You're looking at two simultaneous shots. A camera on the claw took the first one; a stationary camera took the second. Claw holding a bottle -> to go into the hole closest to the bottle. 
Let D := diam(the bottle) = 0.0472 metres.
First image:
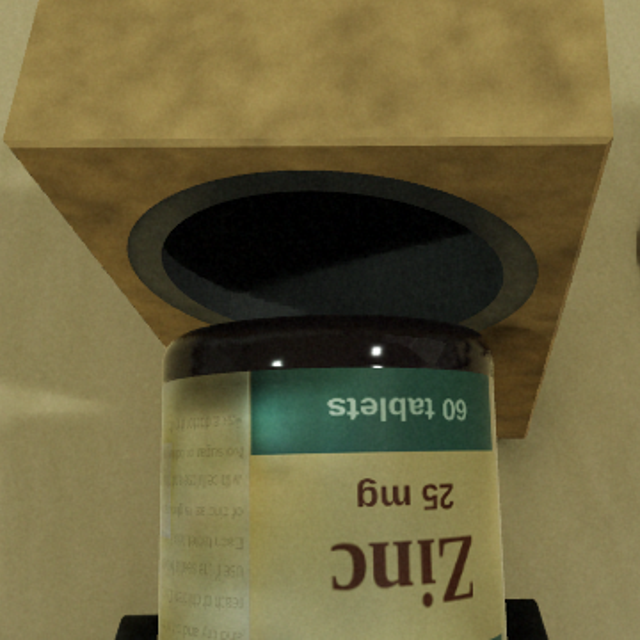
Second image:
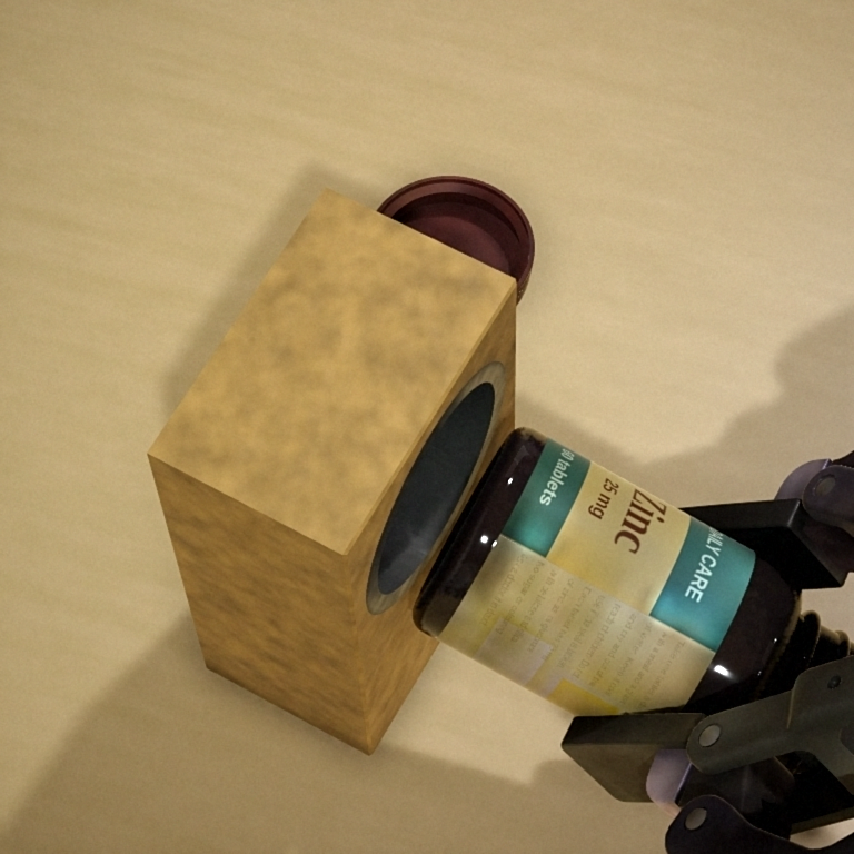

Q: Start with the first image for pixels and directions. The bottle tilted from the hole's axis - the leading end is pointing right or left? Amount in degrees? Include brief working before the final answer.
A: Leading end at (328, 336)
30 mm back along its center line: (331, 549)
If it were straight, that would be at (312, 547)
The difference has a component of 19.6 px right
At about 7.36 px/mm, that's 19.6 / 7.36 = 2.7 mm
Its rear end leans asin(2.7 / 30) = 5° that way, so its leading end points left
Answer: 5° left

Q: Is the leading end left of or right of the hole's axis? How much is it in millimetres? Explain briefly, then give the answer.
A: Leading end at (328, 336), hole at (332, 278)
Gap along the axis ≈ 6.0 mm
Pushed straight in, it lands at (330, 298)
Its miss has a component of 0.3 px left
Scale that way ≈ 6.89 px/mm
Offset = 0.3 / 6.89 = 0.0 mm
Answer: 0.0 mm

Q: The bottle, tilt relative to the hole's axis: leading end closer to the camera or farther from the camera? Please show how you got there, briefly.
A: If it were straight, the bottle would be seen about 69° from end-on
It's seen about 82° from end-on
Its rear end leans 82 - 69 = 13° farther from the camera, so its leading end points closer to the camera
Answer: Closer

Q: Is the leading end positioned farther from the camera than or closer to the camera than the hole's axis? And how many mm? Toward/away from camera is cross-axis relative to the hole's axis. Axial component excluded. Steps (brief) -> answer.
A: The first image: leading end at (328, 336), hole at (332, 278)
The second image: leading end at (461, 520), hole at (437, 488)
Let g be the gap along the axis, d the offset away from the first image's camera, and s the offset to the right in the first image
s ≈ 0.0 mm
In the first image it looks 8.6 mm out along the axis: 0.91 g + 0.42 d = 8.6
In the second image it looks 3.6 mm across the axis (down is positive): 0.49 d - 0.87 s = 3.6
Solving: g = 6.1 mm, d = 7.3 mm
Answer: 7.3 mm farther
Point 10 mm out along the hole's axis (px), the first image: (327, 344)
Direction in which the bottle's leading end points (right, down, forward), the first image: [-0.02, -0.98, 0.20]
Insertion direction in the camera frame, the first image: [0.05, -0.91, 0.42]
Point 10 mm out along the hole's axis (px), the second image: (480, 510)
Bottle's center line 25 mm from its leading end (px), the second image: (568, 580)
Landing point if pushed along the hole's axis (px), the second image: (435, 507)
